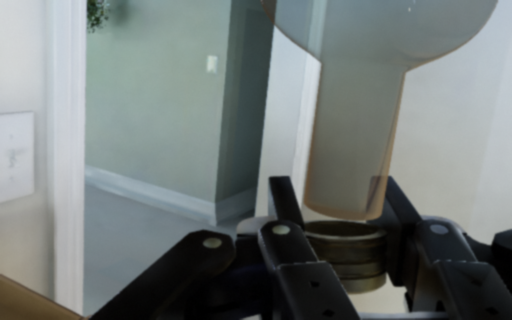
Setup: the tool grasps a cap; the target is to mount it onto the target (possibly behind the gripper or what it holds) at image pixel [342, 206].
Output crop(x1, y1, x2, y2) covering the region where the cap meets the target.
crop(270, 150, 430, 310)
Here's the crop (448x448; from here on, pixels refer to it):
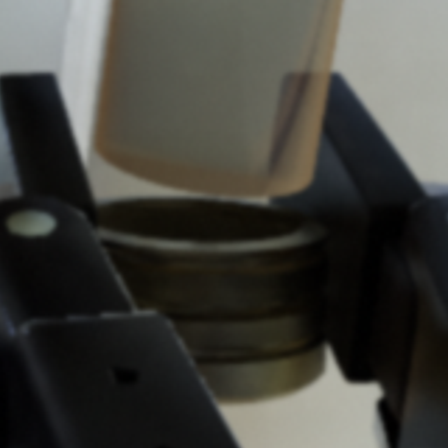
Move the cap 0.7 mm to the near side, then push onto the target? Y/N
No. That move goes the wrong way. Tilt the cap's back end 7.1° left and 9.0° to the far side, pivoting on its leading end. Move the cap 0.7 mm to the far side. Then guide it straight on.
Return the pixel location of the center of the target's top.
(201, 157)
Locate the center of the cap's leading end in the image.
(191, 218)
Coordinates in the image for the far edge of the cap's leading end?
(197, 194)
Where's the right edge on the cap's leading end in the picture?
(329, 225)
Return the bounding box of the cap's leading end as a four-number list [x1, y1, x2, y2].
[58, 193, 330, 249]
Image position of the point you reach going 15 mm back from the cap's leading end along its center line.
(189, 346)
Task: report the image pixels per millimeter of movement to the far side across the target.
2.7
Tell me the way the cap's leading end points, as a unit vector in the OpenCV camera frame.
[0.01, -1.00, -0.07]
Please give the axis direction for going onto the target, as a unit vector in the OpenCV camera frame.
[0.10, -0.97, -0.24]
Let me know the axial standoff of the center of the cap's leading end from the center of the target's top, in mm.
7.3 mm
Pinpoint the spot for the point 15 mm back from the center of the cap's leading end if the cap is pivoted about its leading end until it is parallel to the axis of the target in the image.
(174, 336)
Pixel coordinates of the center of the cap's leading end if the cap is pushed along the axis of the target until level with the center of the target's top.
(200, 159)
